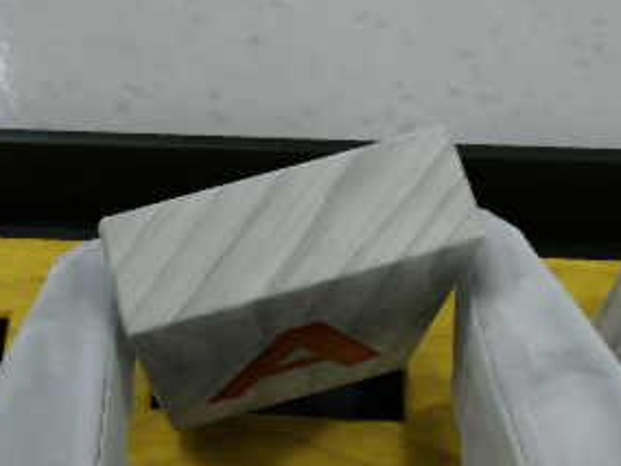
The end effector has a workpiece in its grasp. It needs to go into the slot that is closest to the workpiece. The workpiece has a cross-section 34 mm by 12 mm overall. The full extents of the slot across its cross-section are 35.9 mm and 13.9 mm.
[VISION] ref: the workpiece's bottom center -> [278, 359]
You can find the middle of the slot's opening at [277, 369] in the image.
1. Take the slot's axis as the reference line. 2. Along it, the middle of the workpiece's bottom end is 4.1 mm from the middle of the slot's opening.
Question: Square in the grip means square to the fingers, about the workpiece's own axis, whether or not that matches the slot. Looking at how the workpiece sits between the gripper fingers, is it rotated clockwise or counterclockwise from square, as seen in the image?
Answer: Counterclockwise

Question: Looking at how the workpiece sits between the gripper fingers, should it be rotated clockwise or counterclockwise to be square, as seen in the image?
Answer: Clockwise

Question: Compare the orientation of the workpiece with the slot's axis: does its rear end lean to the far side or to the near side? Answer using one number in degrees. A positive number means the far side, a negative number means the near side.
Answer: -12

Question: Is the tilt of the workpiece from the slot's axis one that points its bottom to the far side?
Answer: Yes

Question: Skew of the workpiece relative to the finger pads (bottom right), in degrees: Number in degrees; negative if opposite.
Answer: 0

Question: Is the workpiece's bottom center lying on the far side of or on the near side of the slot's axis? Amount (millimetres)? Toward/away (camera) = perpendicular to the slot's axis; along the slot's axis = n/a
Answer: 0.4 mm to the near side

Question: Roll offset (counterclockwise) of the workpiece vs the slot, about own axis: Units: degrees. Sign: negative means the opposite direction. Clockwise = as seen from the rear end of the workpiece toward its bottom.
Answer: +19

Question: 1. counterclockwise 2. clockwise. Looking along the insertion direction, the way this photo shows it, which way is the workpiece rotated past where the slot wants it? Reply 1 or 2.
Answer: 1

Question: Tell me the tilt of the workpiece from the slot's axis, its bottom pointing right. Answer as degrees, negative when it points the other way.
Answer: -1

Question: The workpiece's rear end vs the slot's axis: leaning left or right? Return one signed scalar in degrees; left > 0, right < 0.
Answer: -1
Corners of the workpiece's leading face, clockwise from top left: [149, 351], [382, 287], [408, 367], [171, 433]
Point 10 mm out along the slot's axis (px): [278, 338]
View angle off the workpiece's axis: 12°
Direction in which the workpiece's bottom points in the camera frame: [0.06, 0.27, 0.96]
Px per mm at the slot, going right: 7.0
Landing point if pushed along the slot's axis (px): [277, 371]
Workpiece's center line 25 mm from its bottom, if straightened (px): [281, 272]
